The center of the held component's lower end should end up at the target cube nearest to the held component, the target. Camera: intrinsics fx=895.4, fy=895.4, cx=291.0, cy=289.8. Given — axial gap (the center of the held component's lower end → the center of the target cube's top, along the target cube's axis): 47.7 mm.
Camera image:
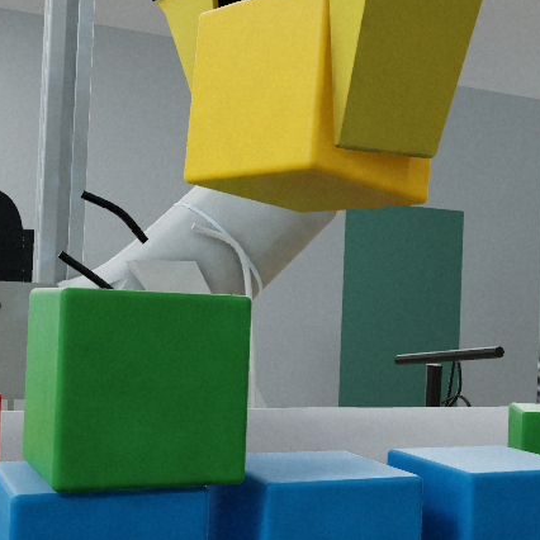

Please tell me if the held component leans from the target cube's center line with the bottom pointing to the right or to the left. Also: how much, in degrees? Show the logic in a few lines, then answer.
Bottom at [305, 194]
20 mm back along its center line: [315, 78]
If it were straight, that would be at [310, 76]
The difference has a component of 5.4 px to the right
At about 5.87 px/mm, that's 5.4 / 5.87 = 0.9 mm
Its upper end leans asin(0.9 / 20) = 3° that way, so its bottom points to the left
Answer: Left, 3°
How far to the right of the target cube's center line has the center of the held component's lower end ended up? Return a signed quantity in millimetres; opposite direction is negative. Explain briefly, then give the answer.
Bottom at [305, 194], target cube at [310, 464]
Gap along the axis ≈ 47.7 mm
Pushed straight on, it lands at [294, 476]
Its miss has a component of 15.9 px to the left
Scale that way ≈ 5.71 px/mm
Offset = 15.9 / 5.71 = 2.8 mm
Answer: -2.8
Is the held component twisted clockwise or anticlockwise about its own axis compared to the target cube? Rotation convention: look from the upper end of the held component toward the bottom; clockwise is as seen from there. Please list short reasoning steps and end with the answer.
Across its bottom, its midline runs from [244, 199] to [375, 187]
Matched to the target cube, that would run from [270, 204] to [347, 181]
So it's rolled about 22° anticlockwise
Answer: Anticlockwise
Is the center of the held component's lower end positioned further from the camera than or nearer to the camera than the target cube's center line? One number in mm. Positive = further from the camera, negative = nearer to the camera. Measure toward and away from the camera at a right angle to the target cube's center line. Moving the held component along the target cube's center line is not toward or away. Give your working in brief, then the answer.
Bottom at [305, 194], target cube at [310, 464]
Gap along the axis ≈ 47.7 mm
Pushed straight on, it lands at [294, 476]
Its miss has a component of 13.0 px nearer to the camera
Scale that way ≈ 1.0 px/mm
Offset = 13.0 / 1.0 = 13.0 mm
Answer: -13.0
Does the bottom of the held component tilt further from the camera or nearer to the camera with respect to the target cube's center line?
Nearer
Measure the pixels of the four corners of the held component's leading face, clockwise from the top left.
[180, 182], [311, 167], [430, 205], [301, 214]
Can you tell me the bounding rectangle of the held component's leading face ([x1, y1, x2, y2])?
[180, 167, 430, 214]
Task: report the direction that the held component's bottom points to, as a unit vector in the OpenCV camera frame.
[-0.09, 0.99, -0.08]
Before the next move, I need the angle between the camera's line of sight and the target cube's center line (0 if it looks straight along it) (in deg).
80°
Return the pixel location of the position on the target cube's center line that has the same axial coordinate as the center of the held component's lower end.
[321, 204]
